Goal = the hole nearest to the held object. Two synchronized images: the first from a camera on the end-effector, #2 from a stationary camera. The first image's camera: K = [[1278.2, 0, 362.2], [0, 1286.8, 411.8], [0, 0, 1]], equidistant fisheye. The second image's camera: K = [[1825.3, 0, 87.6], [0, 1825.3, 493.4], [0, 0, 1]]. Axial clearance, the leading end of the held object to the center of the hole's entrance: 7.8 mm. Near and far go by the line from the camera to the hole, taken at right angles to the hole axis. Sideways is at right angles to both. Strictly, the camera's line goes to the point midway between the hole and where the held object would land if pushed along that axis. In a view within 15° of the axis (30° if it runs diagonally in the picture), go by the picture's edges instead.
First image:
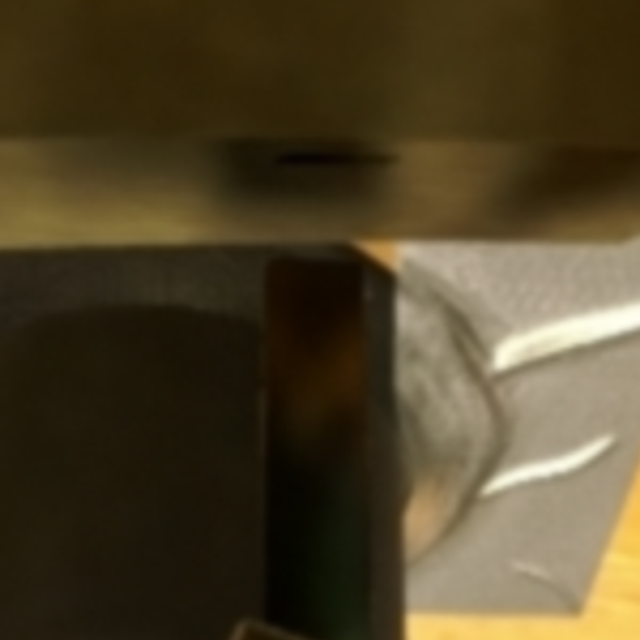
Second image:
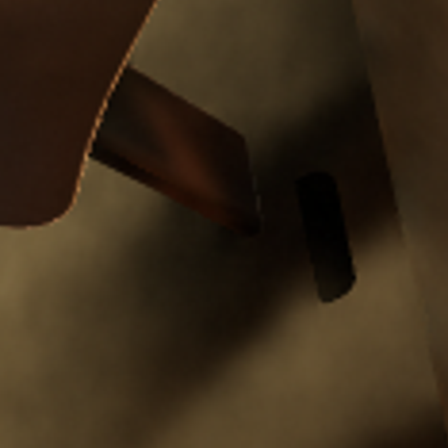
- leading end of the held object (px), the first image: (314, 257)
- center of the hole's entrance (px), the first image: (338, 159)
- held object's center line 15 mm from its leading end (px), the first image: (319, 447)
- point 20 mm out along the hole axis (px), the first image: (351, 410)
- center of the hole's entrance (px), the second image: (325, 234)
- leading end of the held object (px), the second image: (250, 186)
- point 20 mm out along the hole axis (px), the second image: (156, 168)
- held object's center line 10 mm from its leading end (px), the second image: (170, 141)
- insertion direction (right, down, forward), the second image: [0.65, 0.11, 0.75]
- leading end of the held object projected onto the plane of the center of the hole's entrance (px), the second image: (312, 211)
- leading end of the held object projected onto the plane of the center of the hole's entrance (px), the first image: (309, 161)
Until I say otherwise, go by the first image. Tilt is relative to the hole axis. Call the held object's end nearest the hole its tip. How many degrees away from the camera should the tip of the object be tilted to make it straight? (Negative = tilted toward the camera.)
-5°
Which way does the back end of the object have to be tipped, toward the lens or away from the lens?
Away from the lens
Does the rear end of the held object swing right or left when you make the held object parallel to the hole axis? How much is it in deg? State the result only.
right, 1°
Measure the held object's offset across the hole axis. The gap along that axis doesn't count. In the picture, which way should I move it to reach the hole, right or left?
right
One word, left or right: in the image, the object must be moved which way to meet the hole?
right
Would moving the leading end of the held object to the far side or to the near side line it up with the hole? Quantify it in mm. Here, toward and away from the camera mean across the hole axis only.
0 mm
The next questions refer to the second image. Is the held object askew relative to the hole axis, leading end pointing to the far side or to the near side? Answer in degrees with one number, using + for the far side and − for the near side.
2
